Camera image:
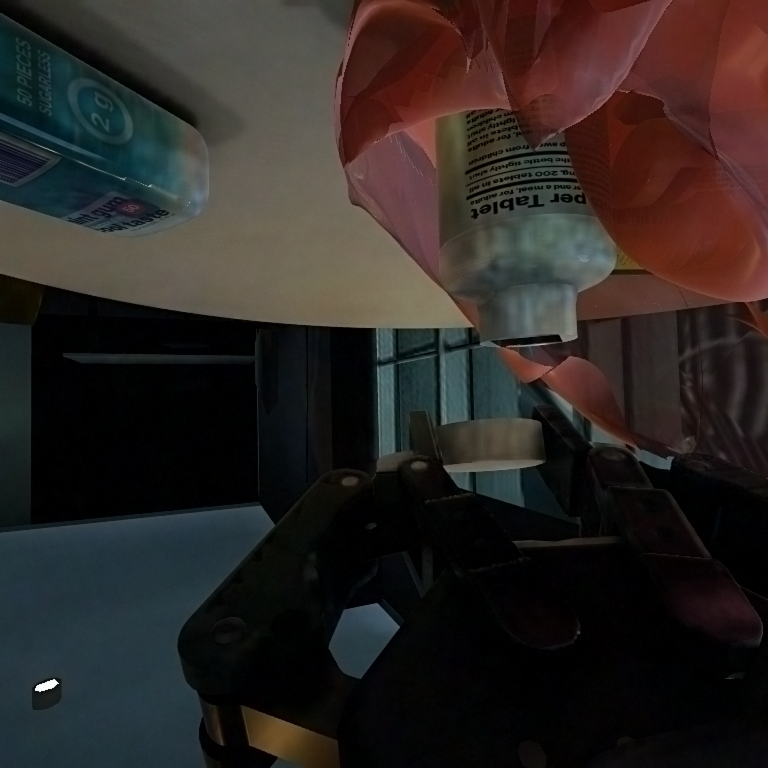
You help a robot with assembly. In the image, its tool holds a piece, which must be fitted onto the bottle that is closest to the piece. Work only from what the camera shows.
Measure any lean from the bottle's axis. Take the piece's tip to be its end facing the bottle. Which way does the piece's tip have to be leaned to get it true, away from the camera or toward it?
Toward
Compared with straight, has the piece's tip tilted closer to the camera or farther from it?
Farther from the camera.
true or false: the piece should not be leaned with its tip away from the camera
true
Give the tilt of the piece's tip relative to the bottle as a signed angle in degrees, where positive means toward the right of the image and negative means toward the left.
-4°
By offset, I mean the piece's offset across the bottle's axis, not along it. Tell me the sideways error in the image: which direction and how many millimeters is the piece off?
Left, 16.1 mm
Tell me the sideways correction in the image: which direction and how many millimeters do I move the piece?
Right, 16.1 mm
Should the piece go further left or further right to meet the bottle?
right
